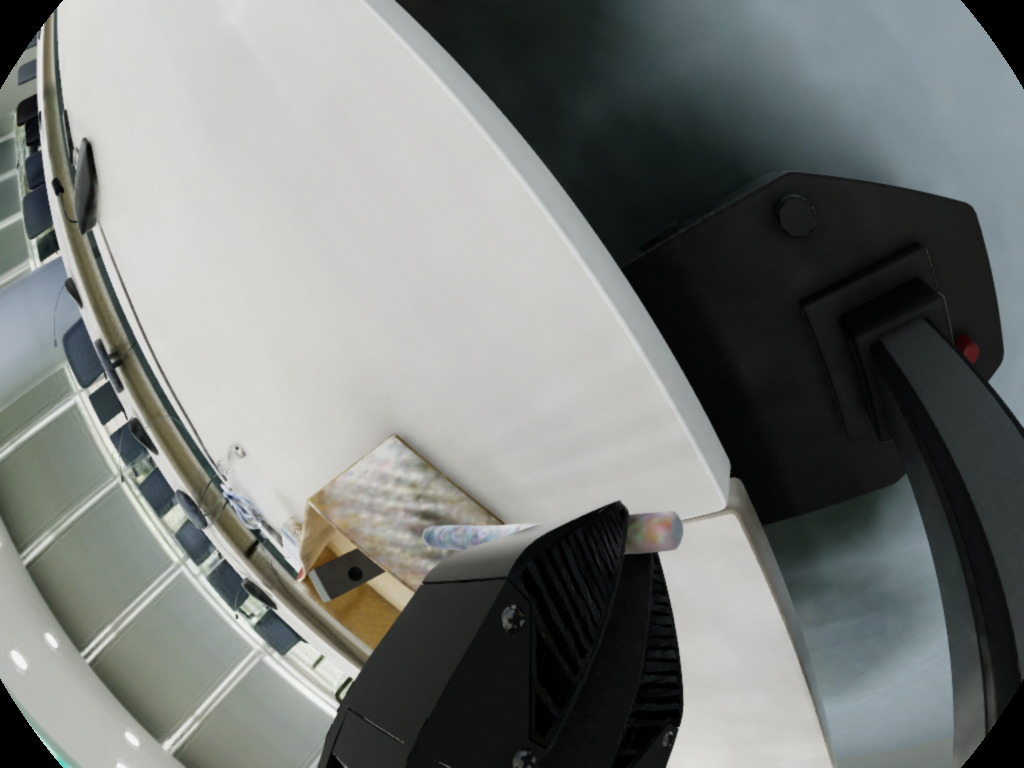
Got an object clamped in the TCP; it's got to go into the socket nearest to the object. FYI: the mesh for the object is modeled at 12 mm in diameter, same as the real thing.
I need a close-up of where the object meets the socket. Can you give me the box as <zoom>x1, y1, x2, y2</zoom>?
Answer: <zoom>320, 470, 490, 640</zoom>
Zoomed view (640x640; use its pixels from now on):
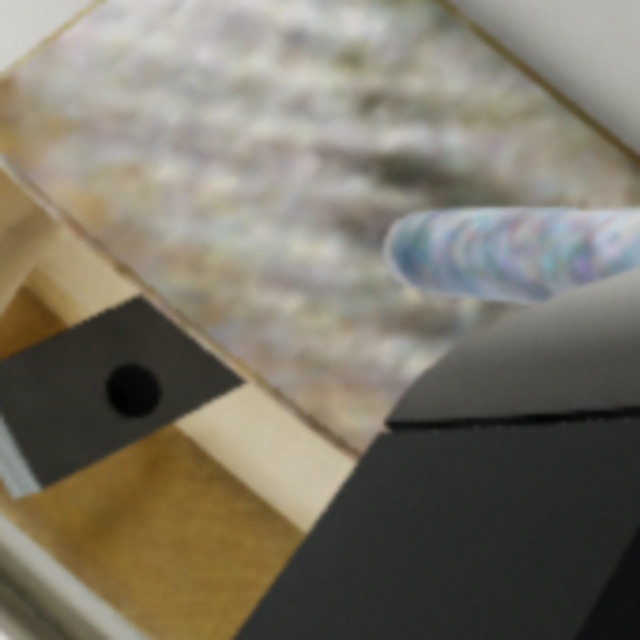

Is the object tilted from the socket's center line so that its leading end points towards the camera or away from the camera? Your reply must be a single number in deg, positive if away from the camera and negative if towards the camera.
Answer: 6

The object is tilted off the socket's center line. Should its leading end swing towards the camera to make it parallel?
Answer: Yes

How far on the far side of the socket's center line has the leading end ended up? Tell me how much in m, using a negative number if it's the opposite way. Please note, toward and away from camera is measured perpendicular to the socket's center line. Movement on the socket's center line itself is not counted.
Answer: 0.0063

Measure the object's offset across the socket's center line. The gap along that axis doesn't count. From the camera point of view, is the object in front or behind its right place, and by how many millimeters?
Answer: Behind, 6.3 mm
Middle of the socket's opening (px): (133, 390)
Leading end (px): (415, 250)
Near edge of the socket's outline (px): (109, 402)
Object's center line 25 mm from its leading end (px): (495, 254)
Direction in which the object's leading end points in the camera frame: [-0.57, 0.30, 0.76]
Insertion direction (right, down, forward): [-0.55, 0.51, 0.67]

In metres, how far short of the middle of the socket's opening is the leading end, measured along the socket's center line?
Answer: Can't tell exactly from nearly end-on: roughly 0.1390 to 0.1760 m. A side view would help.
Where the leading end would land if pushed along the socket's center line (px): (158, 381)
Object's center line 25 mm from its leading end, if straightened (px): (491, 210)
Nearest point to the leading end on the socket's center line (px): (377, 265)
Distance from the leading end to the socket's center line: 0.0063 m
